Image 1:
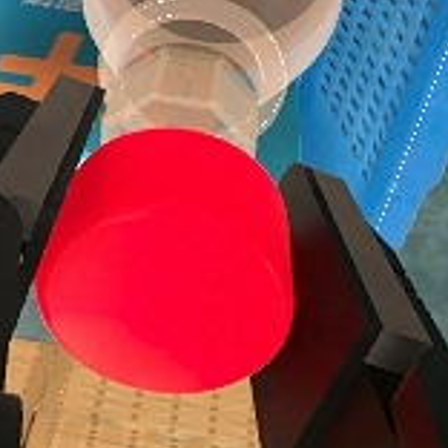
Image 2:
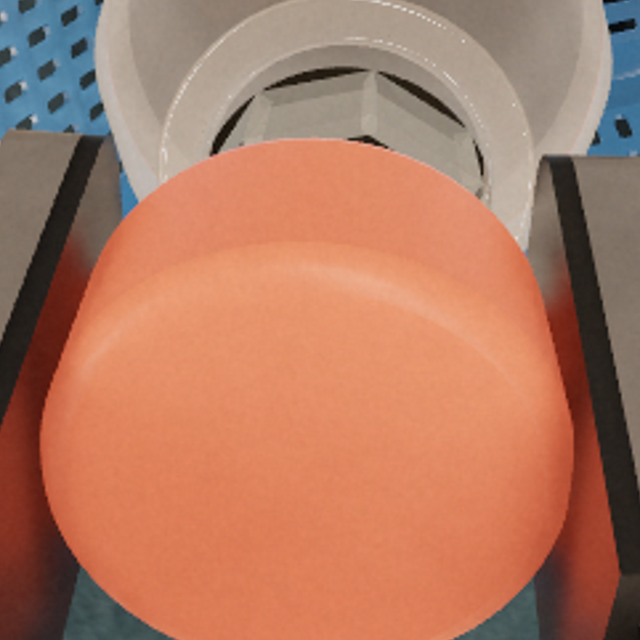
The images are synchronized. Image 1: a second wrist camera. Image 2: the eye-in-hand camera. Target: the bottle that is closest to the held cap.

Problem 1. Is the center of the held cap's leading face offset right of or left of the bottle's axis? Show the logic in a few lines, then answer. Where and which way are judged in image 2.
Leading end at (314, 338), bottle at (341, 272)
Gap along the axis ≈ 11.3 mm
Pushed straight on, it lands at (320, 271)
Its miss has a component of 21.3 px left
Scale that way ≈ 13.97 px/mm
Offset = 21.3 / 13.97 = 1.5 mm
=> Left

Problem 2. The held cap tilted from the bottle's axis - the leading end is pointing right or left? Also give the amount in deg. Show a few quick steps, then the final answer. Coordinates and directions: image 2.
Leading end at (314, 338)
10 mm back along its center line: (309, 427)
If it were straight, that would be at (307, 411)
The difference has a component of 2.6 px right
At about 17.47 px/mm, that's 2.6 / 17.47 = 0.1 mm
Its back end leans asin(0.1 / 10) = 1° that way, so its leading end points left
=> Left, 1 deg

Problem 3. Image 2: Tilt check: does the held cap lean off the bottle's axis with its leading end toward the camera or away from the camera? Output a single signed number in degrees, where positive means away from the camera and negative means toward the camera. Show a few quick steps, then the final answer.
If it were straight, the held cap would be seen about 25° from end-on
It's seen about 31° from end-on
Its back end leans 31 - 25 = 6° away from the camera, so its leading end points toward the camera
=> -6
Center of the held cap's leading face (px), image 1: (174, 217)
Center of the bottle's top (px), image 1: (174, 159)
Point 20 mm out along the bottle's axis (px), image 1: (154, 263)
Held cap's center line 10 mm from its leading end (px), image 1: (166, 270)
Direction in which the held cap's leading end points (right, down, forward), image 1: [0.12, -0.46, 0.88]
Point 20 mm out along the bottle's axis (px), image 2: (334, 401)
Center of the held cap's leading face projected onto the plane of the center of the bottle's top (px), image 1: (184, 163)

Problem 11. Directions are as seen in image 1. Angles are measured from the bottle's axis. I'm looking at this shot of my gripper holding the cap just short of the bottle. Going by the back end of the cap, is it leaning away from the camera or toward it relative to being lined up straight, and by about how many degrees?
Toward the camera, 6°

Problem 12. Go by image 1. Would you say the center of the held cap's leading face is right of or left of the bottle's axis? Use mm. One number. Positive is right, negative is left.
1.5
